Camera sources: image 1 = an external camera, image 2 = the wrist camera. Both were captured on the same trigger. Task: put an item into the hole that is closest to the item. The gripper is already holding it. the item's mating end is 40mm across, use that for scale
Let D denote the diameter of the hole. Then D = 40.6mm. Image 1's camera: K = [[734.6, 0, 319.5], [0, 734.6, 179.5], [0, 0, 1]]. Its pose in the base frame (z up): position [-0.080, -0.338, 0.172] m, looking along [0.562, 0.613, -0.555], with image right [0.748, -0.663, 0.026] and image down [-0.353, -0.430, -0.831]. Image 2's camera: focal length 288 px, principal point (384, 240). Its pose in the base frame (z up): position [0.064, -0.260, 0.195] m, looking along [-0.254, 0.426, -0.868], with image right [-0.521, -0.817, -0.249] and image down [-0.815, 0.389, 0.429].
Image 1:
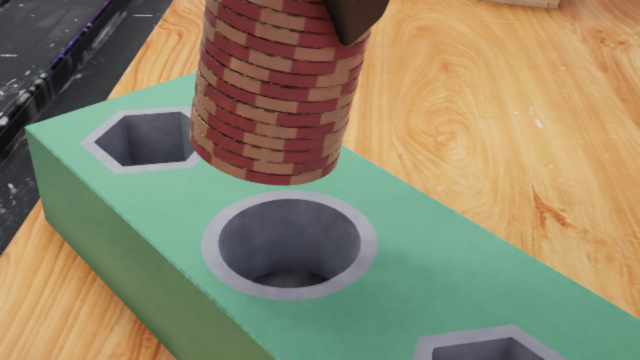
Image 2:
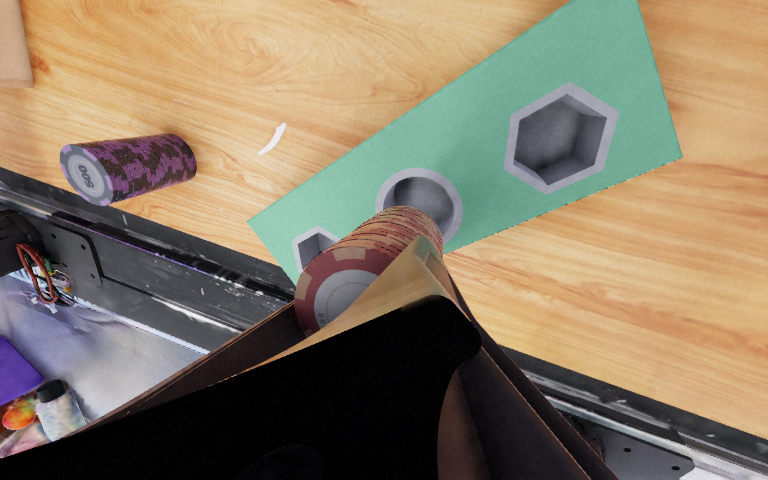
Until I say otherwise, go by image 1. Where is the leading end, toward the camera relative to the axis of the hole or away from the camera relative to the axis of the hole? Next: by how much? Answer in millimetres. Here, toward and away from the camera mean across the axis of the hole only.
1.6 mm away

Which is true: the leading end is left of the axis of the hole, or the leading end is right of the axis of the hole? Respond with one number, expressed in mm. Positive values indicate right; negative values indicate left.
-6.6

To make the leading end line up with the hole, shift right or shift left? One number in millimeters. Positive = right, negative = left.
6.6

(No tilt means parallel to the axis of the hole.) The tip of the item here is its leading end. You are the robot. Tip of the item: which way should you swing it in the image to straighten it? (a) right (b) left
a

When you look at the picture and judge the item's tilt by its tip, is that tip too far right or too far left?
The tip is too far left.
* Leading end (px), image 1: (265, 143)
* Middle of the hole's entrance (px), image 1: (289, 239)
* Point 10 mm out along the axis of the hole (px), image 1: (290, 211)
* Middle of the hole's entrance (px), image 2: (417, 212)
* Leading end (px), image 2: (402, 245)
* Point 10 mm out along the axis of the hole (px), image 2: (414, 218)
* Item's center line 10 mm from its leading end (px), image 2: (398, 252)
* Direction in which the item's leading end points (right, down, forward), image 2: [0.24, -0.27, 0.93]
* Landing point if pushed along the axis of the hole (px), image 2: (412, 222)
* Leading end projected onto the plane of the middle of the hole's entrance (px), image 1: (266, 236)

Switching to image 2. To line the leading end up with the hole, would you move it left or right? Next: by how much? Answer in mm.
0.1 mm right
